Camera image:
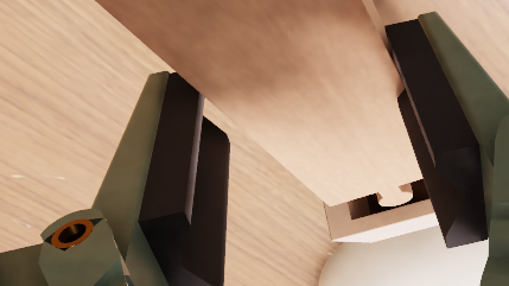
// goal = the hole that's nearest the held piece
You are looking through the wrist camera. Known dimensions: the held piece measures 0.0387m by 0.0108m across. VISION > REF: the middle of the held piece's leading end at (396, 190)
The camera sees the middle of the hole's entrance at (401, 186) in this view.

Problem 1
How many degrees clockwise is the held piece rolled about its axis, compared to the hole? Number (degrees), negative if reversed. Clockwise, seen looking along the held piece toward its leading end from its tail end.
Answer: -3

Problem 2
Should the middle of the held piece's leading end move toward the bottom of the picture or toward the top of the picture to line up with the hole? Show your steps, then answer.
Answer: Leading end at (396, 190), hole at (401, 186)
Gap along the axis ≈ 4.3 mm
Pushed straight in, it lands at (400, 191)
Its miss has a component of 4.6 px toward the bottom of the picture
Scale that way ≈ 2.93 px/mm
Offset = 4.6 / 2.93 = 1.6 mm
Final answer: up

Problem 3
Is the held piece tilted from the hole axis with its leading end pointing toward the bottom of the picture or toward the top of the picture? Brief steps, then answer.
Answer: Leading end at (396, 190)
50 mm back along its center line: (354, 134)
If it were straight, that would be at (342, 174)
The difference has a component of 41.5 px toward the top of the picture
At about 3.72 px/mm, that's 41.5 / 3.72 = 11.2 mm
Its tail end leans asin(11.2 / 50) = 13° that way, so its leading end points toward the bottom of the picture
Final answer: down
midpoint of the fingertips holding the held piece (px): (304, 85)
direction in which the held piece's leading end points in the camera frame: [0.26, 0.37, 0.89]
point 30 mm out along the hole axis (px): (374, 178)
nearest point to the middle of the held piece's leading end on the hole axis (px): (398, 185)
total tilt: 13°
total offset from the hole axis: 1.6 mm
